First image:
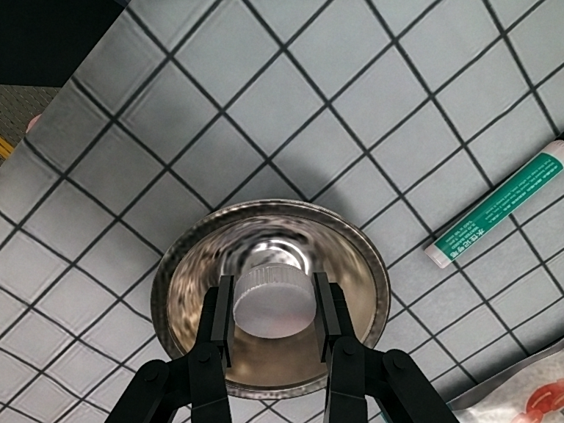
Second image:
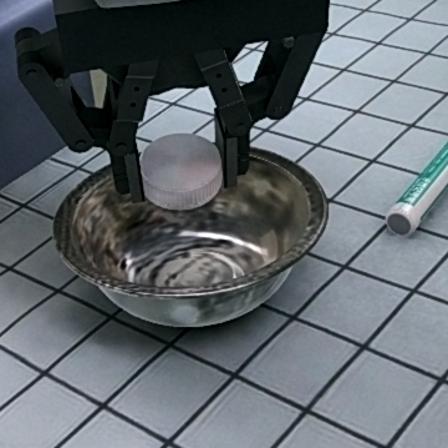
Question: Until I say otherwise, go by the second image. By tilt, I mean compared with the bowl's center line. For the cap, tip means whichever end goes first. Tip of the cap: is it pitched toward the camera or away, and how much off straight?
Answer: Away, 13°
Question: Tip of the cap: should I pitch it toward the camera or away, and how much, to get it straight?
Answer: Toward, 13°
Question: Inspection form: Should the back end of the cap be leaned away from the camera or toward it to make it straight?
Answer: The back end should be leaned 13° away from the camera.
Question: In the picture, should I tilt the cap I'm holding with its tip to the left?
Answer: No
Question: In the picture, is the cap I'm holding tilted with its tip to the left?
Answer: Yes
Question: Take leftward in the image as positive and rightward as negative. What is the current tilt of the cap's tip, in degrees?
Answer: 2°
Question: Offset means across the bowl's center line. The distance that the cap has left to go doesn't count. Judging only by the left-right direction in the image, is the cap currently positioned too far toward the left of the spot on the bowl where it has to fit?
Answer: Yes
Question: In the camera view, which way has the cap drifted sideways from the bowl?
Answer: To the left
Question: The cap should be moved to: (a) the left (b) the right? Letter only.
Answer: b
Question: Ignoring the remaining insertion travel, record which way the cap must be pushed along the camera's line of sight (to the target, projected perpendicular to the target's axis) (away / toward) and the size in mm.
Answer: Toward, 18 mm
